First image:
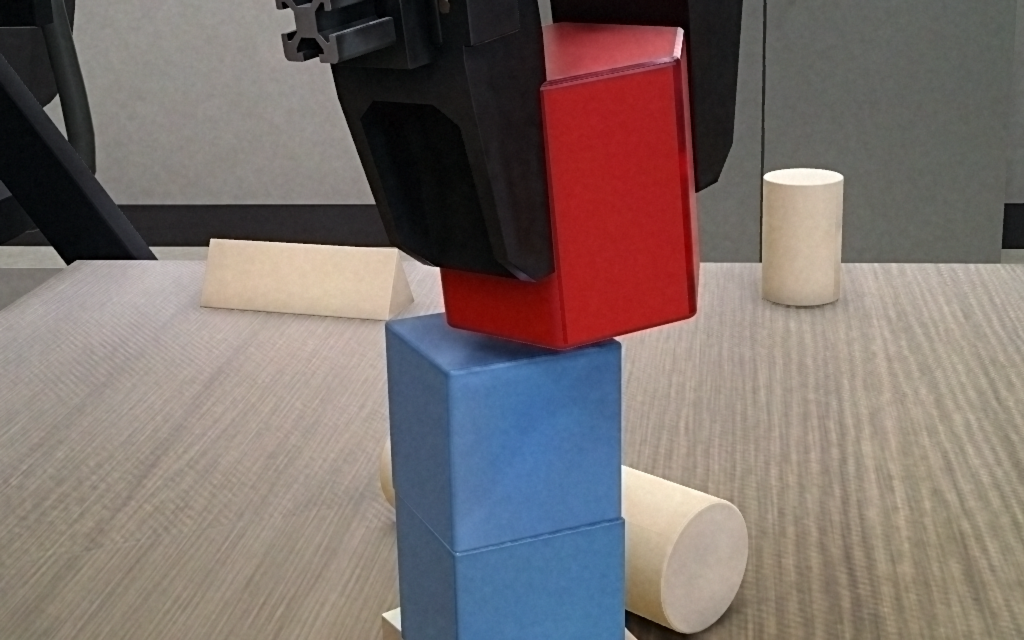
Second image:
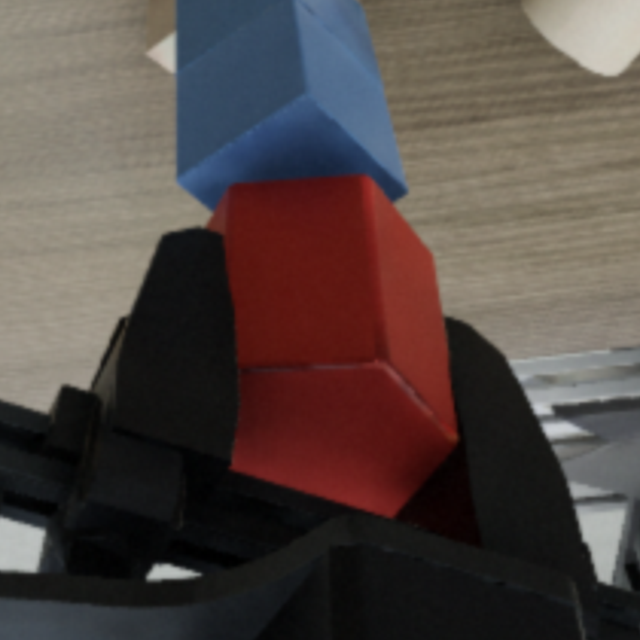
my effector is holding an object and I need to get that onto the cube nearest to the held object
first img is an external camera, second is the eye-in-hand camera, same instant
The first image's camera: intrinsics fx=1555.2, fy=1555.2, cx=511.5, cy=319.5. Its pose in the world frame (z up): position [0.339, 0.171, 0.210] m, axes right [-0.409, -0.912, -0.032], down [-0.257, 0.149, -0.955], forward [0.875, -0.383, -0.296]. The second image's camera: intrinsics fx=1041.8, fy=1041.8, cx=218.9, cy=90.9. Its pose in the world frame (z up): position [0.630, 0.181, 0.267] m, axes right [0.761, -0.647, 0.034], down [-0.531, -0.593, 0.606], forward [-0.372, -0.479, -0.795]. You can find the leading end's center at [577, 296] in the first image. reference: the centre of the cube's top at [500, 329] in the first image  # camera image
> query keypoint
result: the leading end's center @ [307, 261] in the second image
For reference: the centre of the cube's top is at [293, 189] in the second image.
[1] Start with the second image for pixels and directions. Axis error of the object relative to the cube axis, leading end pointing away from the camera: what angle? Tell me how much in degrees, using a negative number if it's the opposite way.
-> 3
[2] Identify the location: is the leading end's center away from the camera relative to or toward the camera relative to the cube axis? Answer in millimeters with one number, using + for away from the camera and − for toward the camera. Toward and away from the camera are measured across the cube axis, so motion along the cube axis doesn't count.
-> 13
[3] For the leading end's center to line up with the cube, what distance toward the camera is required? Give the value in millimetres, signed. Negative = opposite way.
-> 13
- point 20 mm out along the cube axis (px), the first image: [495, 210]
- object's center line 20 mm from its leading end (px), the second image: [308, 348]
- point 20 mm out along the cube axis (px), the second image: [305, 274]
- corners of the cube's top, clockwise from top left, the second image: [171, 183], [307, 92], [413, 194], [281, 273]
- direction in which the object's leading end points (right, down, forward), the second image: [0.06, -0.57, 0.82]
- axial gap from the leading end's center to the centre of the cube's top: 6 mm
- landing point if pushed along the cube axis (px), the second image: [304, 239]
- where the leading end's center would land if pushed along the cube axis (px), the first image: [577, 329]
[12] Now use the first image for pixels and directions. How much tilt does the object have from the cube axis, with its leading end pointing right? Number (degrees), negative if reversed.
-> 4
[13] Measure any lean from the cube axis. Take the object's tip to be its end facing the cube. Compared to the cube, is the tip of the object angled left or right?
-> Right.
